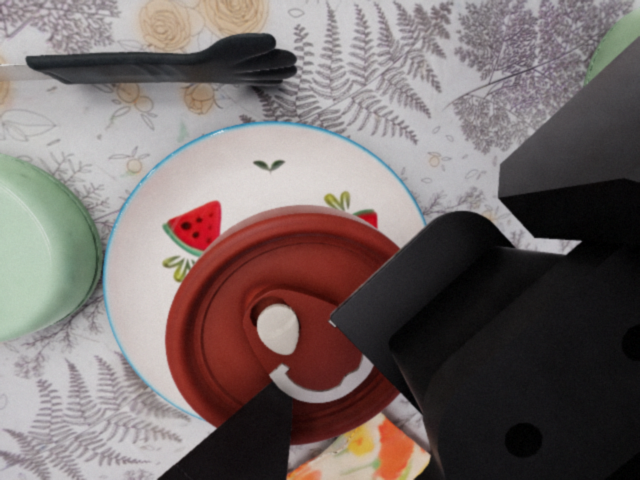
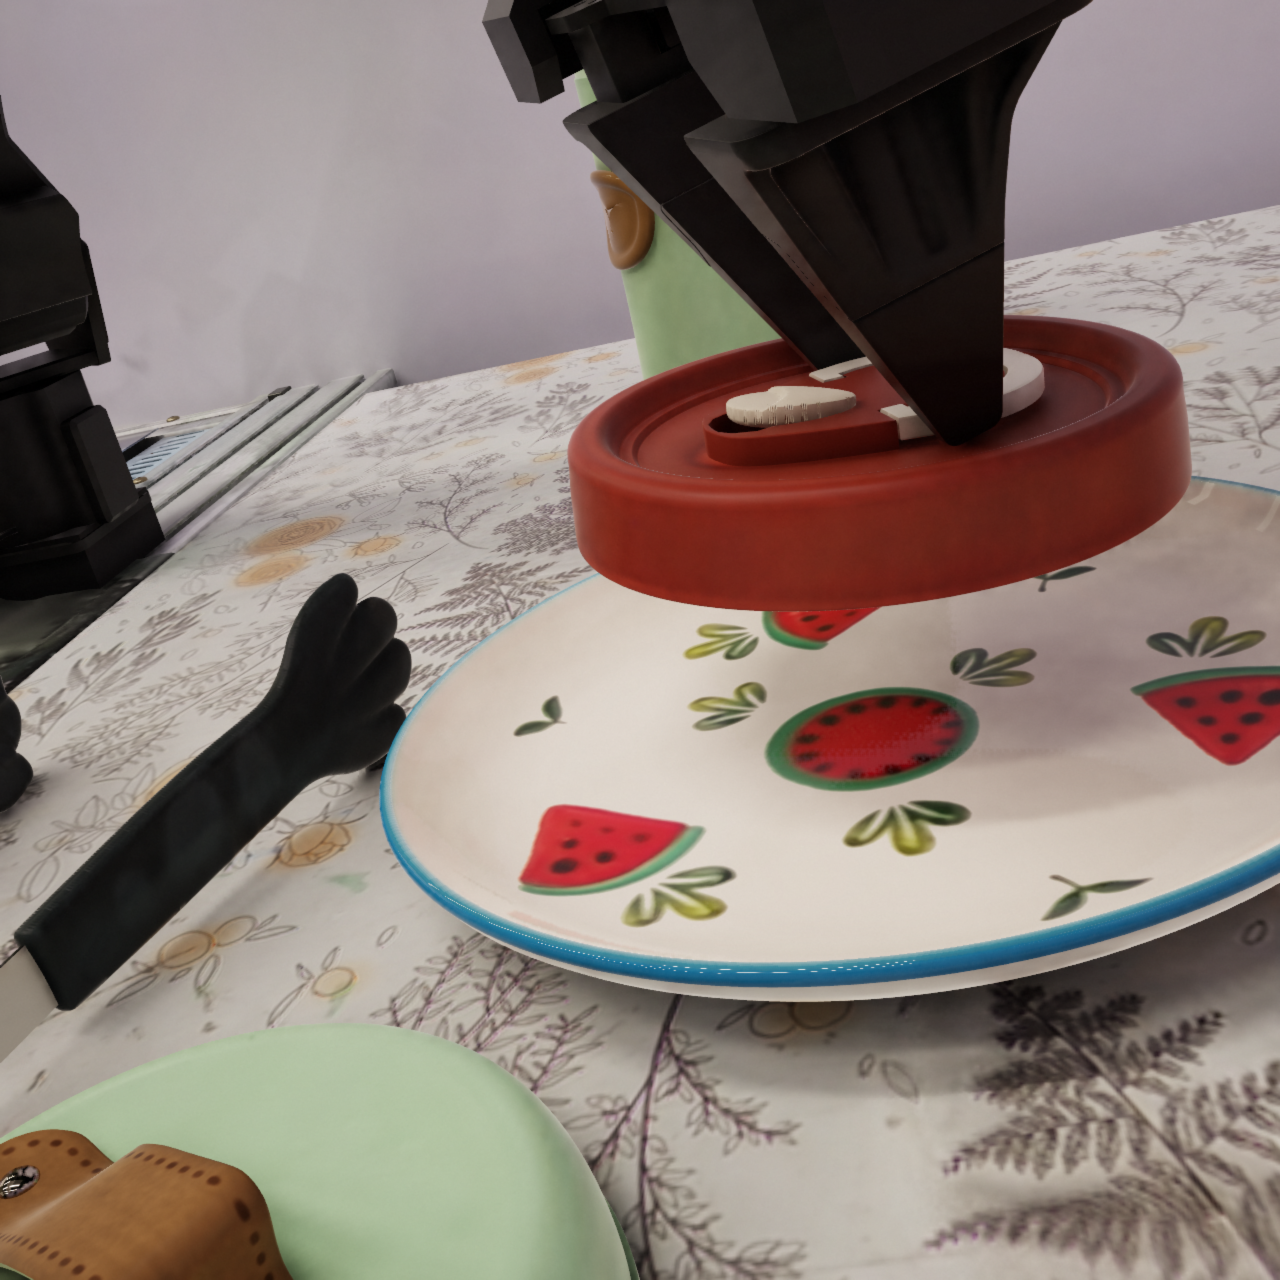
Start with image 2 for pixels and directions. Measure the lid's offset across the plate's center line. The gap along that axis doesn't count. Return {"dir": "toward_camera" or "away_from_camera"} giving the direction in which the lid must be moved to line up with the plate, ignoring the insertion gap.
{"dir": "toward_camera"}
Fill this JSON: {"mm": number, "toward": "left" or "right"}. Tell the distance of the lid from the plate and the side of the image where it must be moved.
{"mm": 4.2, "toward": "left"}
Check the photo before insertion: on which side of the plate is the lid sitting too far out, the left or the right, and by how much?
The right, 4.2 mm
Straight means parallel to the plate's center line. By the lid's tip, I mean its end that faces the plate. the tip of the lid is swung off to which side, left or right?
left
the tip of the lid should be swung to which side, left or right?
right
